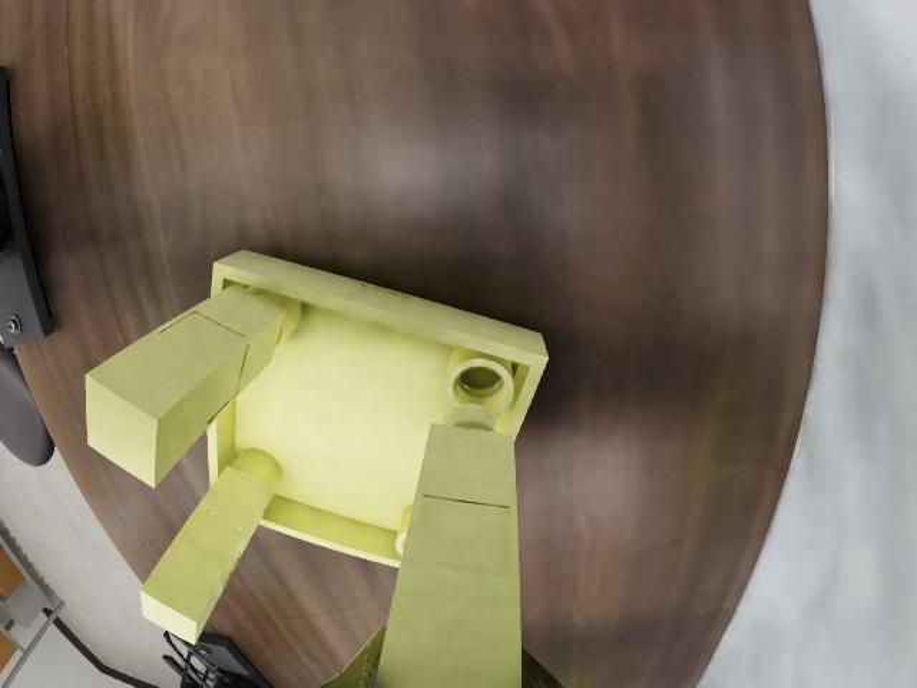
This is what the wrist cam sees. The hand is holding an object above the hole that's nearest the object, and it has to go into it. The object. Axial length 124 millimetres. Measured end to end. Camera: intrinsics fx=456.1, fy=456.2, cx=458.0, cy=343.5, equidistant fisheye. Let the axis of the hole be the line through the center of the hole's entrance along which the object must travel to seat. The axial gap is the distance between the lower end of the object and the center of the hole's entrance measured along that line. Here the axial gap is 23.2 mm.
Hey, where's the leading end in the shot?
(470, 422)
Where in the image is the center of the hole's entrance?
(479, 390)
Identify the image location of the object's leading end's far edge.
(469, 442)
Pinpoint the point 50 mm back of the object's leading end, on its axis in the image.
(462, 506)
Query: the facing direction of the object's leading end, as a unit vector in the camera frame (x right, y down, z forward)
[0.07, -0.41, 0.91]
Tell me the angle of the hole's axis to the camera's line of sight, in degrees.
28°
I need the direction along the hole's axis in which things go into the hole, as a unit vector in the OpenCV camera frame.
[0.05, -0.38, 0.92]
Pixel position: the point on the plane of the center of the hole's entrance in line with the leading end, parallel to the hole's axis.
(471, 395)
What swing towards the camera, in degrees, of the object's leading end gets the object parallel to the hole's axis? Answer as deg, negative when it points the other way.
-2
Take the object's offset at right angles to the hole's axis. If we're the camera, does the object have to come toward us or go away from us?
toward us
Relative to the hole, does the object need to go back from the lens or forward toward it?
Forward toward the lens, 3 mm.
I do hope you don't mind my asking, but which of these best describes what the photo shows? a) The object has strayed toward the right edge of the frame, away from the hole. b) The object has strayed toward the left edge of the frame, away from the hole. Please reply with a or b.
b
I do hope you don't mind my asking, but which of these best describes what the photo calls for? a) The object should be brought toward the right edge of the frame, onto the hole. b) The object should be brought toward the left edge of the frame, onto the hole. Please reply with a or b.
a
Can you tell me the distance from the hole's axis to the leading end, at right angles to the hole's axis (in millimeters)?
5 mm
